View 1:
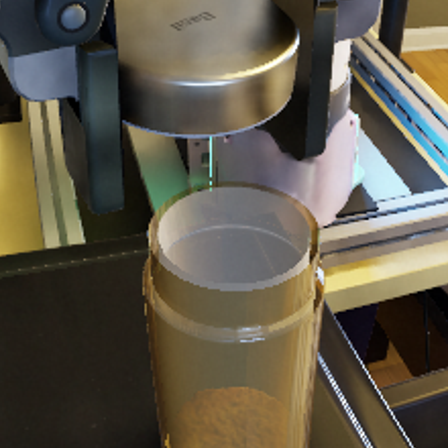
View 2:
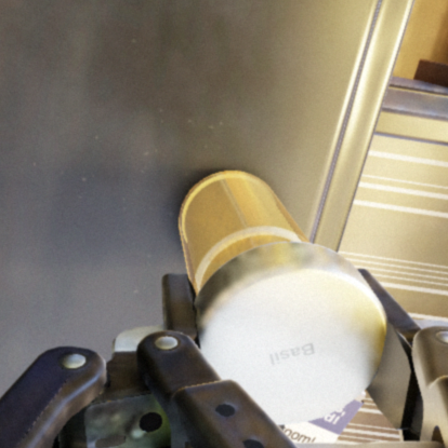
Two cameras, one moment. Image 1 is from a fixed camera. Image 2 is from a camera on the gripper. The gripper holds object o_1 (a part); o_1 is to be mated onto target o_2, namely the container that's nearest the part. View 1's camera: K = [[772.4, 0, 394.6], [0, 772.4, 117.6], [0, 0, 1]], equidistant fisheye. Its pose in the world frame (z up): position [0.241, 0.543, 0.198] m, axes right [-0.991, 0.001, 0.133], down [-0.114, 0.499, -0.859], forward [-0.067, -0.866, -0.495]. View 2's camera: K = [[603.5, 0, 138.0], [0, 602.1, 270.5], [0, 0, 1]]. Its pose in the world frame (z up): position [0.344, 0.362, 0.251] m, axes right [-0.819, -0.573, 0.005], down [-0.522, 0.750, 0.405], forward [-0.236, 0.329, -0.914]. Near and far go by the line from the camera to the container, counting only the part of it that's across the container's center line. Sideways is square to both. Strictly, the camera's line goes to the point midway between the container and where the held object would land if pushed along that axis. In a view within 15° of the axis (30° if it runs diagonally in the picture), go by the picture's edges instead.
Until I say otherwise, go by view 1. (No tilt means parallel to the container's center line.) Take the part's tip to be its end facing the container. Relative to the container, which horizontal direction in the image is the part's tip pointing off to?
Left

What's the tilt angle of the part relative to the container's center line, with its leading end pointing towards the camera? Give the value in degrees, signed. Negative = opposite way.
-4

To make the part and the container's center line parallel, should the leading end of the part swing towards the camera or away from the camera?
towards

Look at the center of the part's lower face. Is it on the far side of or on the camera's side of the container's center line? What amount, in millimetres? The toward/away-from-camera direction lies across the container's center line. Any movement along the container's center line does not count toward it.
far side, 10 mm

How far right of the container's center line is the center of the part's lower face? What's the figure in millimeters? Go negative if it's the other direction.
-10

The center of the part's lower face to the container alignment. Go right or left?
right

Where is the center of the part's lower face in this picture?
(190, 76)

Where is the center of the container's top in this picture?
(234, 269)

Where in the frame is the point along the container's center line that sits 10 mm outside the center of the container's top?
(234, 236)

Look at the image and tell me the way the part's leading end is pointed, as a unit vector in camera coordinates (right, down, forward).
[-0.18, 0.82, 0.54]

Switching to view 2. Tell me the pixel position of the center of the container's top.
(260, 291)

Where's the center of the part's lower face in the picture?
(279, 321)

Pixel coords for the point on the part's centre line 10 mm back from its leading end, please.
(288, 345)

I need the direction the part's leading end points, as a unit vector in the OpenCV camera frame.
[-0.01, -0.48, 0.88]

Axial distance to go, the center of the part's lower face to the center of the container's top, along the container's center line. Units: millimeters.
45 mm

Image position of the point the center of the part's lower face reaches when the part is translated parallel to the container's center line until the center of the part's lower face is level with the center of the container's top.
(248, 252)

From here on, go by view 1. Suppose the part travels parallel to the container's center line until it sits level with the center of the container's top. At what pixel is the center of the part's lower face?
(191, 240)

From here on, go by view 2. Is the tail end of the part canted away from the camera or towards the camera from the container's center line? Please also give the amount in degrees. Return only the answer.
away, 4 degrees

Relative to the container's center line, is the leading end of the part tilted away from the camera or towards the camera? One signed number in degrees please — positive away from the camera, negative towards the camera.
-4
